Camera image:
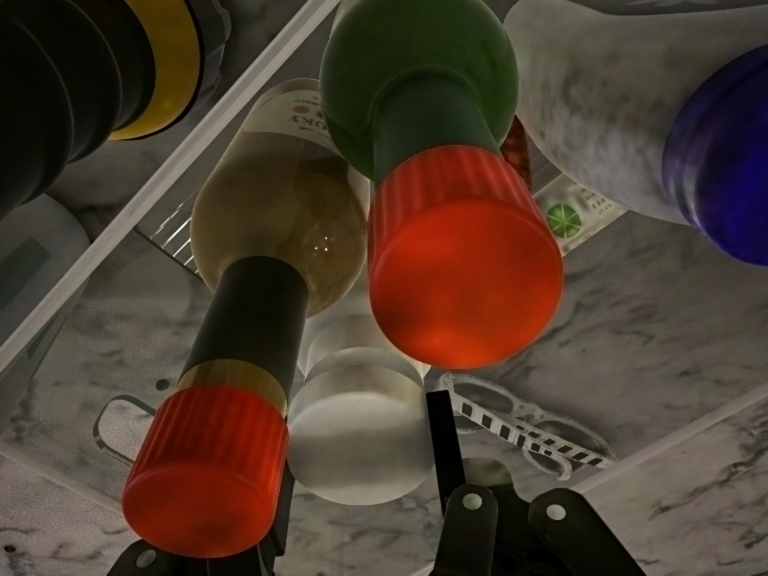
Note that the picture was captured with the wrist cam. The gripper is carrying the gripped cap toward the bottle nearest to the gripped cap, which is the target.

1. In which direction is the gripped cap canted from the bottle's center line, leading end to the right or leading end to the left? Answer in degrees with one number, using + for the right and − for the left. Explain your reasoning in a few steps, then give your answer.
Leading end at (361, 422)
10 mm back along its center line: (360, 445)
If it were straight, that would be at (360, 446)
The difference has a component of 0.0 px to the right
At about 3.26 px/mm, that's 0.0 / 3.26 = 0.0 mm
Its back end leans asin(0.0 / 10) = 0° that way
Final answer: 0
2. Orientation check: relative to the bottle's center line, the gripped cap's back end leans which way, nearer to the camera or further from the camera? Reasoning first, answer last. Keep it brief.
If it were straight, the gripped cap would be seen about 46° from end-on
It's seen about 42° from end-on
Its back end leans 46 - 42 = 4° nearer to the camera, so its leading end points further from the camera
Final answer: nearer
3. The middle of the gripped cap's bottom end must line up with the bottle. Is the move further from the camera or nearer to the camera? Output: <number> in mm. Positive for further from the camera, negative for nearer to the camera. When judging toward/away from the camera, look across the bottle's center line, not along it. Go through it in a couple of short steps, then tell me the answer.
Leading end at (361, 422), bottle at (363, 394)
Gap along the axis ≈ 10.3 mm
Pushed straight on, it lands at (361, 399)
Its miss has a component of 5.3 px further from the camera
Scale that way ≈ 2.19 px/mm
Offset = 5.3 / 2.19 = 2.4 mm
Final answer: -2.4
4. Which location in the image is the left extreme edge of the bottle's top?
(302, 393)
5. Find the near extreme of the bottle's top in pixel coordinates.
(364, 346)
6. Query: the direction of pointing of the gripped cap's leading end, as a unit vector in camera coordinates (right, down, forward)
[-0.02, -0.48, 0.88]
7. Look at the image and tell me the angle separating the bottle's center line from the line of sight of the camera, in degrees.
43°
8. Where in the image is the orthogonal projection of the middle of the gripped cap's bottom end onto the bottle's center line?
(363, 417)
